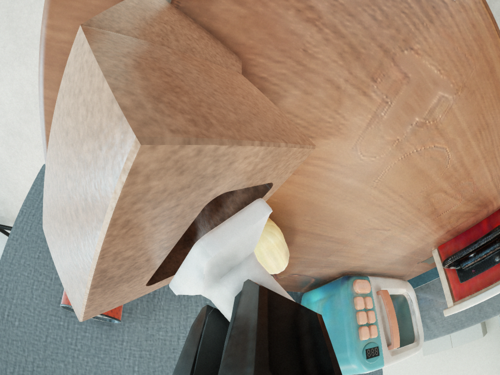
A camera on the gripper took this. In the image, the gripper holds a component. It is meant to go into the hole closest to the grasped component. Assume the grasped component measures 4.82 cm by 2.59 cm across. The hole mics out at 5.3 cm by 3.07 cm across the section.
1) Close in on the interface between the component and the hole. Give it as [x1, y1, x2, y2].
[40, 80, 310, 350]
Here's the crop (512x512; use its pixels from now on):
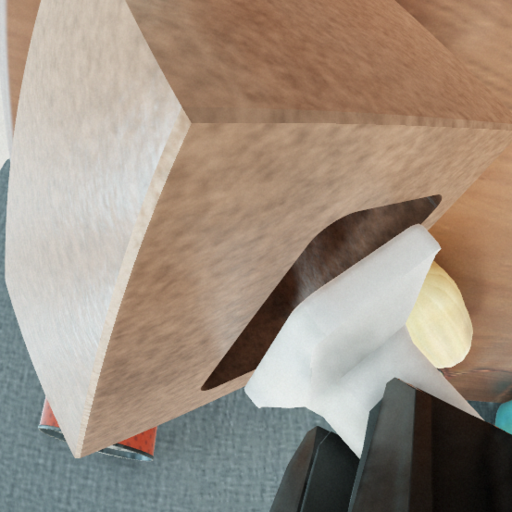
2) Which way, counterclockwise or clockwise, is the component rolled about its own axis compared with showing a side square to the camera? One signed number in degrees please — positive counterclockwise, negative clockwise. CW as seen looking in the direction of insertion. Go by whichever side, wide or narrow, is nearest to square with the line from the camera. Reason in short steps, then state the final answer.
Across its leading end, its midline runs from (258, 360) to (368, 282)
Square to the camera, that would run from (259, 365) to (375, 272)
So it's rolled about 26° clockwise
=> -26
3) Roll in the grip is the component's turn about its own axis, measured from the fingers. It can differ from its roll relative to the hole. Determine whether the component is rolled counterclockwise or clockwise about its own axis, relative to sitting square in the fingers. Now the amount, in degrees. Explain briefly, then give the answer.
Across its leading end, its midline runs from (258, 360) to (368, 282)
Square in the fingers, that would run from (264, 352) to (359, 291)
So it's rolled about 16° counterclockwise
=> counterclockwise, 16°
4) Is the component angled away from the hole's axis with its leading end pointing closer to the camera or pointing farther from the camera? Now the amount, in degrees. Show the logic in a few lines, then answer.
Leading end at (317, 319)
10 mm back along its center line: (354, 364)
If it were straight, that would be at (351, 366)
The difference has a component of 0.5 px farther from the camera
At about 0.52 px/mm, that's 0.5 / 0.52 = 1.0 mm
Its rear end leans asin(1.0 / 10) = 6° that way, so its leading end points closer to the camera
=> closer, 6°
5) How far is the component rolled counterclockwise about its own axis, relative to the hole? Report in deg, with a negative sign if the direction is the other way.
18
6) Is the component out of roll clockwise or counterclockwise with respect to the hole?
counterclockwise
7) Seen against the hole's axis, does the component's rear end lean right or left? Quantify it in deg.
right, 4°
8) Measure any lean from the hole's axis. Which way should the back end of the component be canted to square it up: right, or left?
It should be canted left.
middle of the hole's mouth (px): (311, 304)
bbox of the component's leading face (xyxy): [239, 212, 428, 392]
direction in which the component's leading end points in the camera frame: [-0.65, -0.74, 0.19]
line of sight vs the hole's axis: 76°
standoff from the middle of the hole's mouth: 2.7 mm
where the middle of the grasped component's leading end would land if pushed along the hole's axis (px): (308, 306)
